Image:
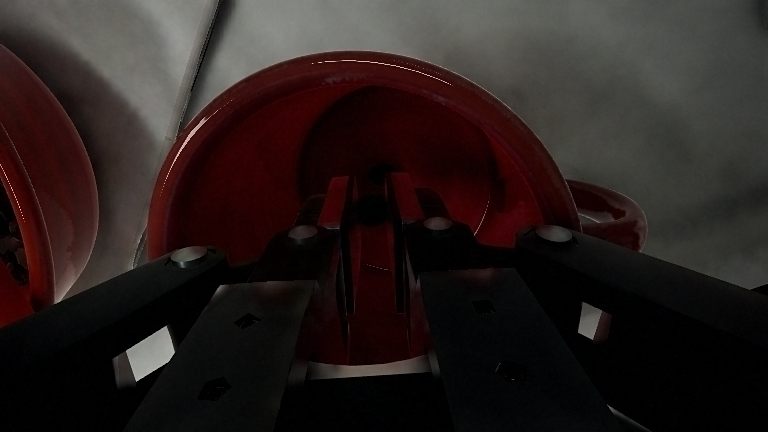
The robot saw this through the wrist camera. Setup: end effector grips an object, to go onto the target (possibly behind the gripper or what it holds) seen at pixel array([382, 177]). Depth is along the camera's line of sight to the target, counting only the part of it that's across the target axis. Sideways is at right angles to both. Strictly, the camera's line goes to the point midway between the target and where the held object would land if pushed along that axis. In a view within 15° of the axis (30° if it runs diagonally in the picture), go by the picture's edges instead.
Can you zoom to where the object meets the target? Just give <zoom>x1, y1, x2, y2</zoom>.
<zoom>320, 150, 420, 250</zoom>
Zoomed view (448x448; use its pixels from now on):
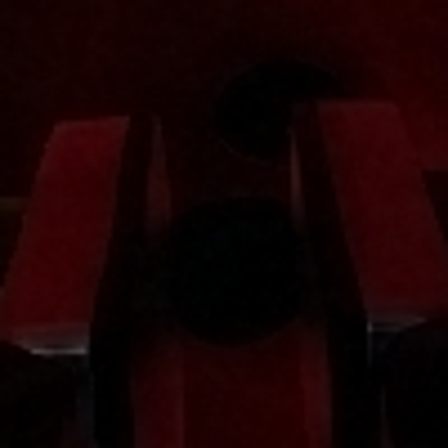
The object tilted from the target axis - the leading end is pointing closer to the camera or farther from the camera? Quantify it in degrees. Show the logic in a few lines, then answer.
If it were straight, the object would be seen about 21° from end-on
It's seen about 10° from end-on
Its rear end leans 21 - 10 = 11° closer to the camera, so its leading end points farther from the camera
=> Farther, 11°
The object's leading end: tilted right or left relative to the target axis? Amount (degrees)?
0°
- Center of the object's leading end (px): (239, 261)
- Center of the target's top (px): (279, 121)
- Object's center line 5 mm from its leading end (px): (234, 274)
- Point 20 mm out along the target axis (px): (239, 192)
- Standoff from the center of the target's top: 34.4 mm
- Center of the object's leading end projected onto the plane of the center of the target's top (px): (307, 124)
